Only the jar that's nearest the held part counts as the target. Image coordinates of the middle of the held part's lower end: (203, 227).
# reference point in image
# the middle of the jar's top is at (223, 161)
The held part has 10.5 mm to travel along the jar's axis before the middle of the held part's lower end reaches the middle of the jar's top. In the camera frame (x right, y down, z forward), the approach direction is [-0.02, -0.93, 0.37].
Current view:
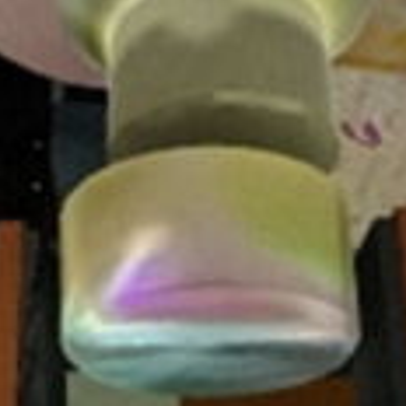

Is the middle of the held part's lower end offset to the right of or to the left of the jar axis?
left
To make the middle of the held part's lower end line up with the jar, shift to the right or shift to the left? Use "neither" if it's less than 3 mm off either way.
right
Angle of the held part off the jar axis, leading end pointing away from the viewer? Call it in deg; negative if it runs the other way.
0.2
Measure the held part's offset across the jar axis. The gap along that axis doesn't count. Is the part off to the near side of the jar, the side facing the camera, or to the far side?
far
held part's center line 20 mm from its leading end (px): (208, 342)
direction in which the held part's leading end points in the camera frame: [-0.01, -0.93, 0.37]
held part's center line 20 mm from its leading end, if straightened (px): (209, 342)
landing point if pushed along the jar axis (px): (201, 172)
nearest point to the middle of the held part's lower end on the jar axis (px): (226, 217)
